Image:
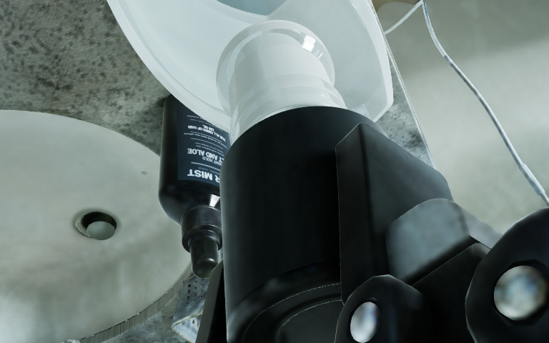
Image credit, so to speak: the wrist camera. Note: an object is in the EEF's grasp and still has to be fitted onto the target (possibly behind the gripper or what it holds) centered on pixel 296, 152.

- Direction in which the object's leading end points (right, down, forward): [-0.10, -0.71, 0.70]
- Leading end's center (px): [307, 175]
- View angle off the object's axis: 47°
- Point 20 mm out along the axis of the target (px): [311, 199]
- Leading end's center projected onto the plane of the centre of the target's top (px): [288, 116]
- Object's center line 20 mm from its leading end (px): [320, 244]

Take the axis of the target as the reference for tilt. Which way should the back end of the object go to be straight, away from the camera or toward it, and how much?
Toward the camera, 4 degrees.

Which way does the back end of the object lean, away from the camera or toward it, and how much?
Away from the camera, 4 degrees.

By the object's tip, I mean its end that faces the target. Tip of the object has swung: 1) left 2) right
2

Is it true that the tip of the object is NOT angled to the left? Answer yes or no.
yes

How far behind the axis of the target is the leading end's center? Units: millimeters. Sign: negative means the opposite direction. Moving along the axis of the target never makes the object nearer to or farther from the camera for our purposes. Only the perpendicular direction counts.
-12.9
